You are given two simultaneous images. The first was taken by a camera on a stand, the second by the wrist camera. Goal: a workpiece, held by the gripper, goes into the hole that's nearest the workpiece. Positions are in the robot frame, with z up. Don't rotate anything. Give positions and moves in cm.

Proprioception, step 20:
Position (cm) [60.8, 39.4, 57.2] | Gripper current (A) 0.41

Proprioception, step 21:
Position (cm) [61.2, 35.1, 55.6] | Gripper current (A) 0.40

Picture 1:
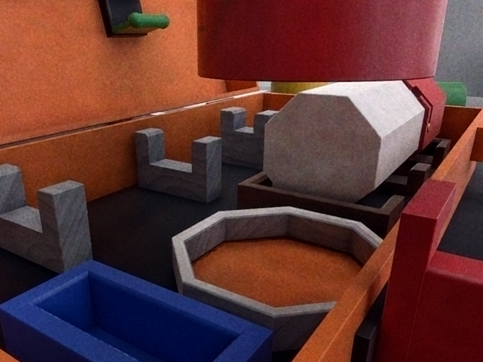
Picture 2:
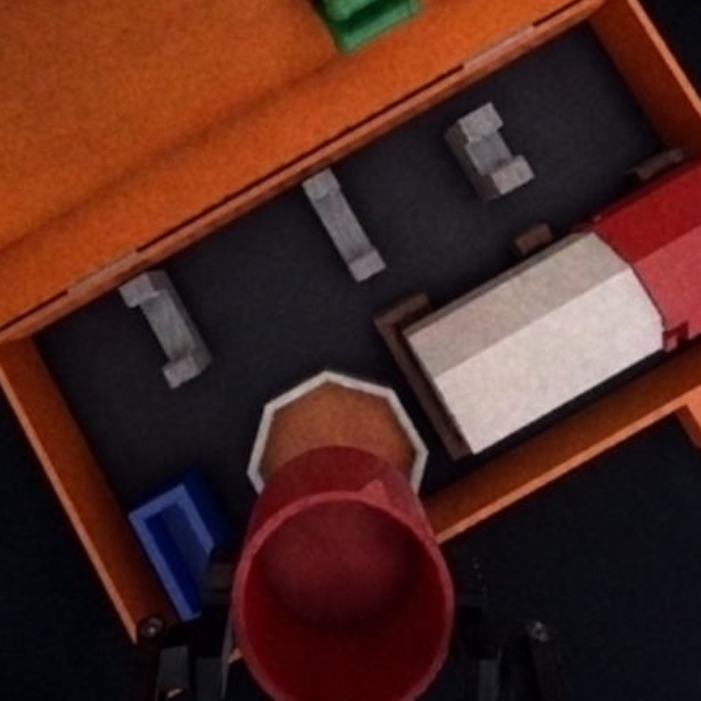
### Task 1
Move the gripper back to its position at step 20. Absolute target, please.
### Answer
[60.8, 39.4, 57.2]
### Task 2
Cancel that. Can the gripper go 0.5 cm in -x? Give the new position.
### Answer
[60.7, 35.1, 55.6]
